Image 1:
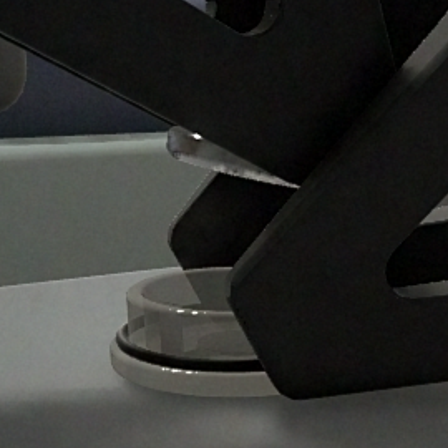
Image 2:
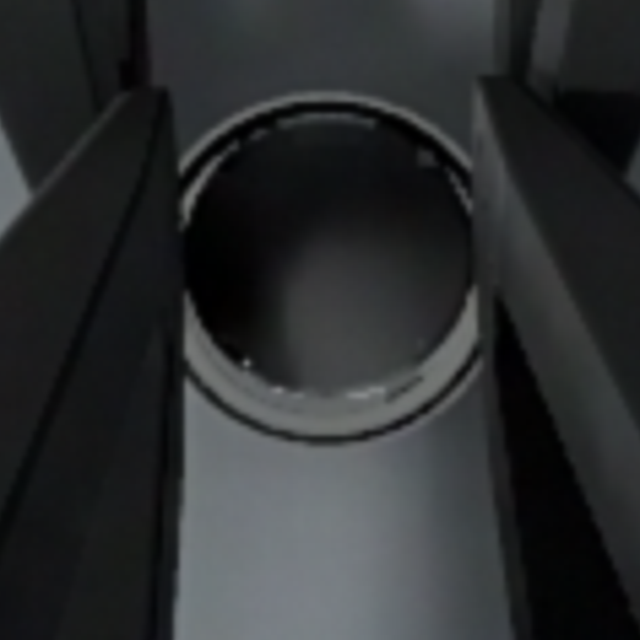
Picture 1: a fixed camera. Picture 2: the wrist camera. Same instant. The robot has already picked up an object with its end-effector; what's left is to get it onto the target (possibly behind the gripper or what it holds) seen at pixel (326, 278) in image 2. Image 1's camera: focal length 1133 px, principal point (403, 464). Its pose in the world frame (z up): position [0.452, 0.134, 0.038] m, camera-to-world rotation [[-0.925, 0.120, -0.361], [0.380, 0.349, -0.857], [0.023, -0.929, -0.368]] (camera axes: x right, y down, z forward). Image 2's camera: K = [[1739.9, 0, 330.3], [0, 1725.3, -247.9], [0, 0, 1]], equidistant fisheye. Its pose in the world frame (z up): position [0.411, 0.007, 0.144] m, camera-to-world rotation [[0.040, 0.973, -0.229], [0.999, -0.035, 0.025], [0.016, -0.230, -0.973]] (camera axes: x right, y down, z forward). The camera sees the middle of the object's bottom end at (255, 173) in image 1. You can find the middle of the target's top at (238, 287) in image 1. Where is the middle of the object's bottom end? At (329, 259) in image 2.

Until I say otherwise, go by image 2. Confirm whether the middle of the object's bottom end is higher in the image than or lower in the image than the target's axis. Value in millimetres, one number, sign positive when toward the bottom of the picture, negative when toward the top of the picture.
-2.3
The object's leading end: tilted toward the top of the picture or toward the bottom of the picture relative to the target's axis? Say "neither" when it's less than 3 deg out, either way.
down
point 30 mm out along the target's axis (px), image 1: (230, 4)
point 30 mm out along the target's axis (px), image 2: (333, 314)
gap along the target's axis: 12.7 mm
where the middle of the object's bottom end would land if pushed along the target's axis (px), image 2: (326, 249)
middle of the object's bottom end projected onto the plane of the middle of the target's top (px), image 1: (258, 286)
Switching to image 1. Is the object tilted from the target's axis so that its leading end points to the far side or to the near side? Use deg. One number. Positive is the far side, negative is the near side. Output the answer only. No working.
-3
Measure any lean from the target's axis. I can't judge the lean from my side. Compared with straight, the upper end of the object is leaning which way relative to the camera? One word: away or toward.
away
